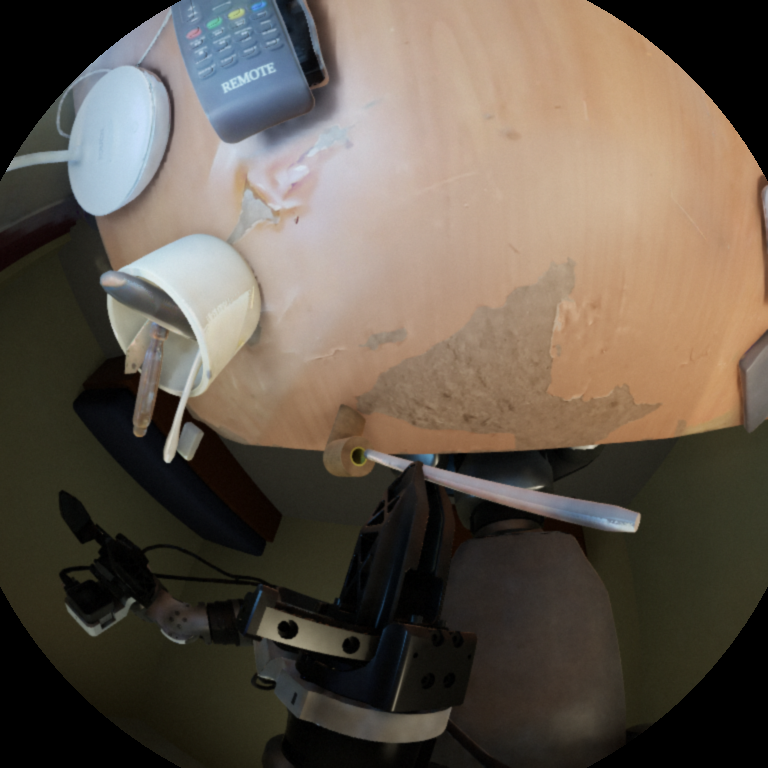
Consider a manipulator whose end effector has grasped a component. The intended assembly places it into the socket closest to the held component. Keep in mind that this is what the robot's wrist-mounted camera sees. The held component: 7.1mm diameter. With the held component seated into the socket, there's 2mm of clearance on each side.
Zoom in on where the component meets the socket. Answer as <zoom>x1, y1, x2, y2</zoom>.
<zoom>320, 410, 420, 510</zoom>
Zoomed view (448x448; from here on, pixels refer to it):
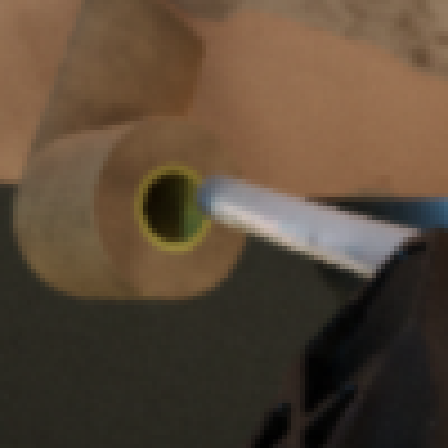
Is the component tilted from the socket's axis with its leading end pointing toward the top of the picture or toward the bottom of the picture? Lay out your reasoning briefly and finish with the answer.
Leading end at (217, 196)
50 mm back along its center line: (370, 247)
If it were straight, that would be at (430, 171)
The difference has a component of 67.5 px toward the bottom of the picture
At about 8.05 px/mm, that's 67.5 / 8.05 = 8.4 mm
Its back end leans asin(8.4 / 50) = 10° that way, so its leading end points toward the top of the picture
Answer: Up
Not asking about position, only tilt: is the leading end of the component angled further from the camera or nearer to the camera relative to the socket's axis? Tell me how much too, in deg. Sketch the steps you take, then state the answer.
Leading end at (217, 196)
50 mm back along its center line: (370, 247)
If it were straight, that would be at (430, 171)
The difference has a component of 60.4 px nearer to the camera
At about 6.23 px/mm, that's 60.4 / 6.23 = 9.7 mm
Its back end leans asin(9.7 / 50) = 11° that way, so its leading end points further from the camera
Answer: Further, 11°
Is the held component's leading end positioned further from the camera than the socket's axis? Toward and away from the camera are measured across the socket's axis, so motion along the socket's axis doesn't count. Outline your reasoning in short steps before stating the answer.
Leading end at (217, 196), socket at (174, 207)
Gap along the axis ≈ 2.6 mm
Pushed straight in, it lands at (208, 197)
Its miss has a component of 34.4 px further from the camera
Scale that way ≈ 5.51 px/mm
Offset = 34.4 / 5.51 = 6.2 mm
Answer: Yes
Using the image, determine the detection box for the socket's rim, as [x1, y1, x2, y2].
[143, 172, 205, 243]
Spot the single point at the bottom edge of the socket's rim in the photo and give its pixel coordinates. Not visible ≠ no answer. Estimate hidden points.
(178, 243)
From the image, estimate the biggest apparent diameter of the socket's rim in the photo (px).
72 px
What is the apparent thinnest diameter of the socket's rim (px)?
62 px
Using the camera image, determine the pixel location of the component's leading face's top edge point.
(216, 173)
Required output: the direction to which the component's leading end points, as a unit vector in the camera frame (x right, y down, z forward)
[-0.42, 0.09, 0.90]
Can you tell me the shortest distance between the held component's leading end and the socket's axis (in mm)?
6.3 mm
